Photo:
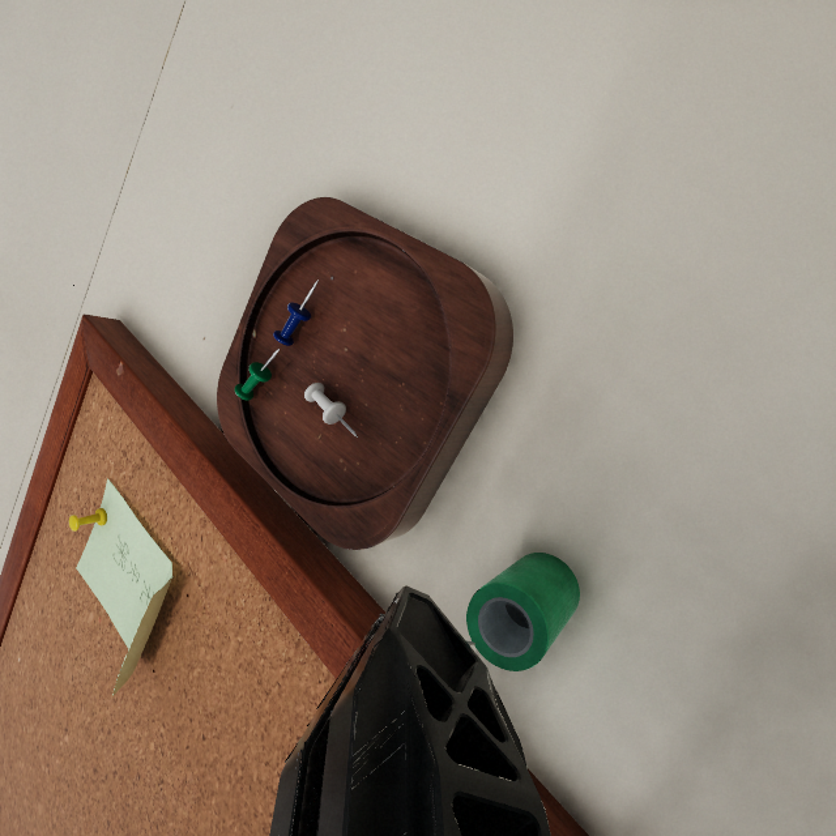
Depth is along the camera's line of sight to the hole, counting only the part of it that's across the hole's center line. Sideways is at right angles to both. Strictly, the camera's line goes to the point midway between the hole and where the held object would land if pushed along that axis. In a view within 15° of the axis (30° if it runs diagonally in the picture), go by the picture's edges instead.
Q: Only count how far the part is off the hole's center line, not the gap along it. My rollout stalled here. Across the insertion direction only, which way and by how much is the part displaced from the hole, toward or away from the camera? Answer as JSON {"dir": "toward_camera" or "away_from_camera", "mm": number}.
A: {"dir": "away_from_camera", "mm": 6}
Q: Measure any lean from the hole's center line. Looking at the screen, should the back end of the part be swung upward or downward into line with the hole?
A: downward
